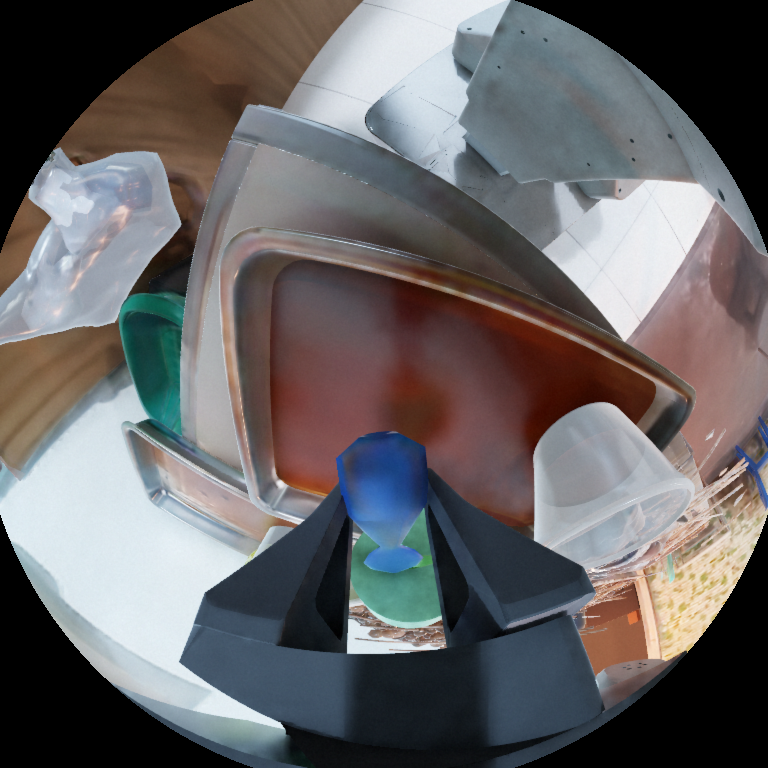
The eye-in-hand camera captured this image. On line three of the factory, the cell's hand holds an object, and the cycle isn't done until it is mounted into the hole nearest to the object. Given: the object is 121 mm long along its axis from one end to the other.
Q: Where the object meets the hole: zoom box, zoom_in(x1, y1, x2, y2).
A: zoom_in(290, 460, 480, 650)
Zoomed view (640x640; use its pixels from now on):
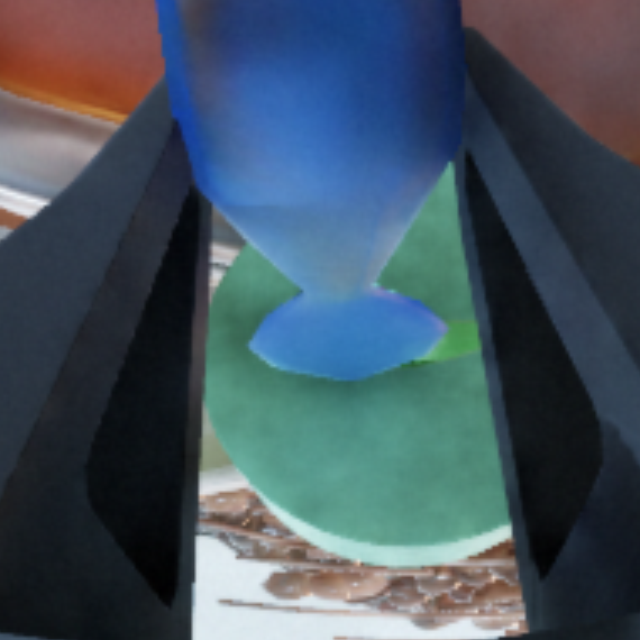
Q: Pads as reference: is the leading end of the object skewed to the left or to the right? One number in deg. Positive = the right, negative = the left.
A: +0.8
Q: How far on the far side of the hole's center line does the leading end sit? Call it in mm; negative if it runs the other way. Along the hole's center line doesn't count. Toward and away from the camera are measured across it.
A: -5.3
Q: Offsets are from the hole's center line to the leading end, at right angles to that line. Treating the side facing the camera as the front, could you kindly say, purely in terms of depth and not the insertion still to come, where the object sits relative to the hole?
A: In front of it
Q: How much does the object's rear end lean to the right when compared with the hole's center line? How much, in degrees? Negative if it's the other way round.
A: +0.4
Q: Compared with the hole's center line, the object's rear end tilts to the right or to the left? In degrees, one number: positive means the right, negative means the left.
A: +0.4
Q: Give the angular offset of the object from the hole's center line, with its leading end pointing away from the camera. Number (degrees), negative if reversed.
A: +0.2
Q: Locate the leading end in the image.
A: [353, 372]
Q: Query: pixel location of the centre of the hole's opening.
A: [411, 346]
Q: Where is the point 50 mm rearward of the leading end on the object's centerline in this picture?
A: [341, 274]
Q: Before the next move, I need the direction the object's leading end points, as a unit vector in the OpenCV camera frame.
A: [0.06, 0.82, 0.57]
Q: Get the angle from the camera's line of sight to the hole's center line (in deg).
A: 18.6°
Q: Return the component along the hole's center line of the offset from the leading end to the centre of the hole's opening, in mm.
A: 1.4 mm
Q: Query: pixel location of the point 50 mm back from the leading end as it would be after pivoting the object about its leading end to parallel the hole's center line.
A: [339, 273]
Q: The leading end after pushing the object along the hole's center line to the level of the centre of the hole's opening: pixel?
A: [353, 374]
